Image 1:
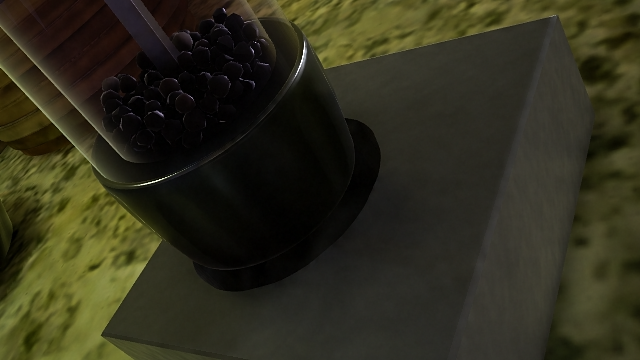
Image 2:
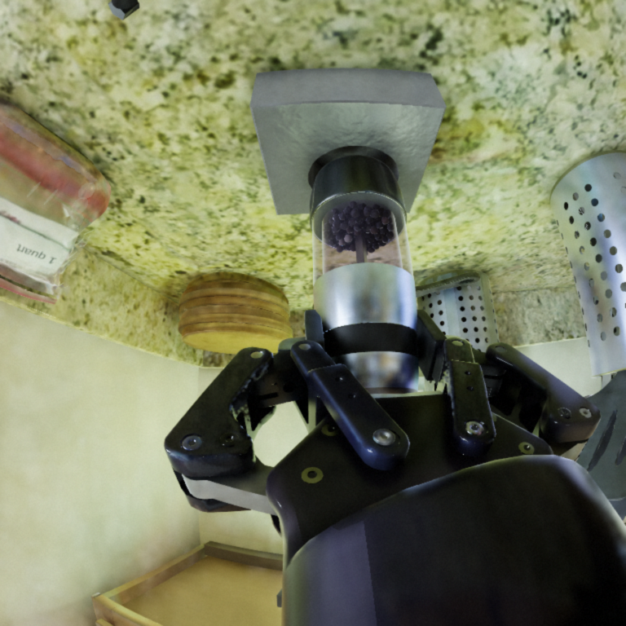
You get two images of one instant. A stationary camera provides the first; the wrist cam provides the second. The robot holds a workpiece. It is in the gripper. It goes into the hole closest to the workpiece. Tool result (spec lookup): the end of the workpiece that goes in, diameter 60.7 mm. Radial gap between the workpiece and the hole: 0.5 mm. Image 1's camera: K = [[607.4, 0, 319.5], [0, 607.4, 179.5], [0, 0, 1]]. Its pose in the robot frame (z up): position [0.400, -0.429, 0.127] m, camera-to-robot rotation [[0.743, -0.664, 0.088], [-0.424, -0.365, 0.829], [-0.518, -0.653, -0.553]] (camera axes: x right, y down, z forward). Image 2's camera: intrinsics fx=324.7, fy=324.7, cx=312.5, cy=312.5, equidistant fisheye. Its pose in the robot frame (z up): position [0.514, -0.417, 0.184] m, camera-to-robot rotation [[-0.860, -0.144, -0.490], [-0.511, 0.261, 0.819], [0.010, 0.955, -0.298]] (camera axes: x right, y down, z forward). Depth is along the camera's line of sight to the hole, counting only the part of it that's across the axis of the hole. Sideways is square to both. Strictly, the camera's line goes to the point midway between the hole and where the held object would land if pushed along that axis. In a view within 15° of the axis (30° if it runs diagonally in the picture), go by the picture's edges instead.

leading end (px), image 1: [267, 191]
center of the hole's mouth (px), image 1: [281, 196]
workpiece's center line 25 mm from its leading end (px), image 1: [218, 126]
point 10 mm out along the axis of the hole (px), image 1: [260, 172]
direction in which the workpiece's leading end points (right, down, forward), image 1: [0.44, 0.66, 0.61]
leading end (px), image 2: [354, 183]
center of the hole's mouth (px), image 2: [353, 178]
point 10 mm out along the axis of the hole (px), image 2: [354, 189]
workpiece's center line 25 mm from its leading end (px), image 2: [357, 211]
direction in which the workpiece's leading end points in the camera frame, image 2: [0.00, -0.92, 0.39]
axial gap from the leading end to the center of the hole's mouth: 3.1 mm
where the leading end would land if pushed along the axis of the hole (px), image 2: [354, 180]
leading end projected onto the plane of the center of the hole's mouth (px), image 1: [273, 198]
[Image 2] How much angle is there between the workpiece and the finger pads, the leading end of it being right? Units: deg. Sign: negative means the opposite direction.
1
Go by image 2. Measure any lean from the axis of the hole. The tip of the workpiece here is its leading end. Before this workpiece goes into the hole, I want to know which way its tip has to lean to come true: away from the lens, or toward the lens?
Toward the lens
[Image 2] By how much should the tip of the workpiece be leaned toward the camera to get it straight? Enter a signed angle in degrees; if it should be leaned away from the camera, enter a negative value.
5°
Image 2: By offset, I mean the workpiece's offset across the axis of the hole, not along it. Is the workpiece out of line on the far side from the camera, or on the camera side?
On the far side from the camera, 2.6 mm.
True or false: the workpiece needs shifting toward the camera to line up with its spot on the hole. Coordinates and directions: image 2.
True
